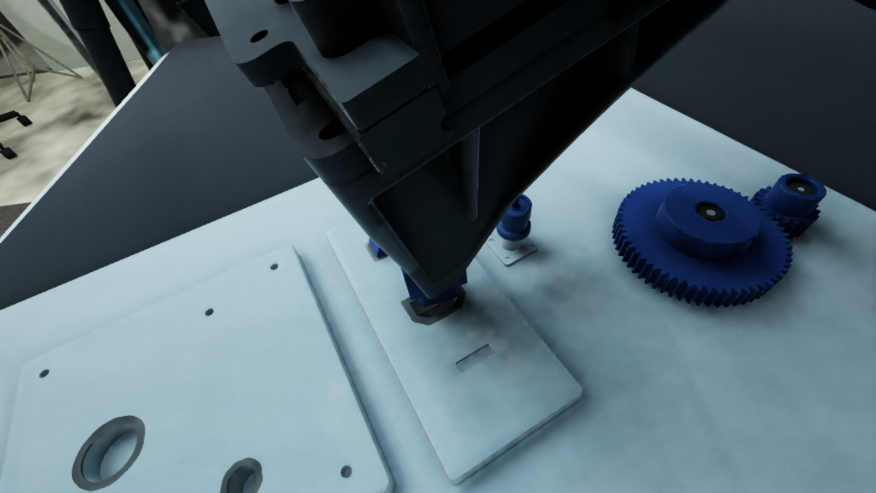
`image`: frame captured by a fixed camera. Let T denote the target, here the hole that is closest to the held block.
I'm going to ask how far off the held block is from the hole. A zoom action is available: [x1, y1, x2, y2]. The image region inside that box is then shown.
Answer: [370, 240, 480, 350]
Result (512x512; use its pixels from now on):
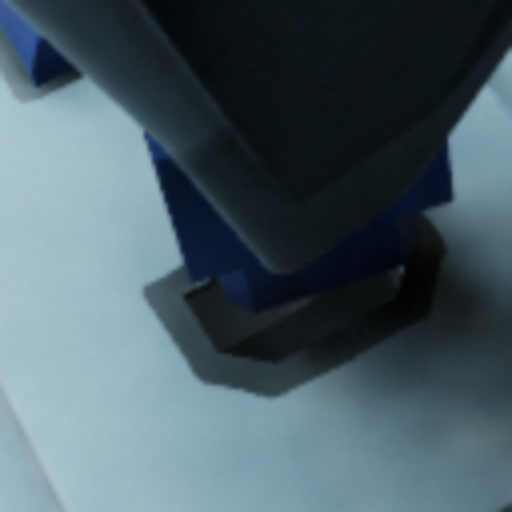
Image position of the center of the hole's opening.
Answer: [306, 286]
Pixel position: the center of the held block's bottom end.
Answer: [316, 250]
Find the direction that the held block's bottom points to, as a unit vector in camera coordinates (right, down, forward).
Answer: [0.11, 0.62, 0.78]
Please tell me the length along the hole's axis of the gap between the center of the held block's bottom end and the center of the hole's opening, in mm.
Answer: 2.9 mm
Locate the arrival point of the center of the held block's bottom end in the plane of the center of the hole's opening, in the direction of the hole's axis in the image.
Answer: [319, 269]
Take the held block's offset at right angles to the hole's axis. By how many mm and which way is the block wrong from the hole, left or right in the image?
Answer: 1.3 mm right
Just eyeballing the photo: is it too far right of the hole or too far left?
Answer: It's too far right.
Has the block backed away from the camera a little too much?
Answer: Yes
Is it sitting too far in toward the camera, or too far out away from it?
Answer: Too far out away from it
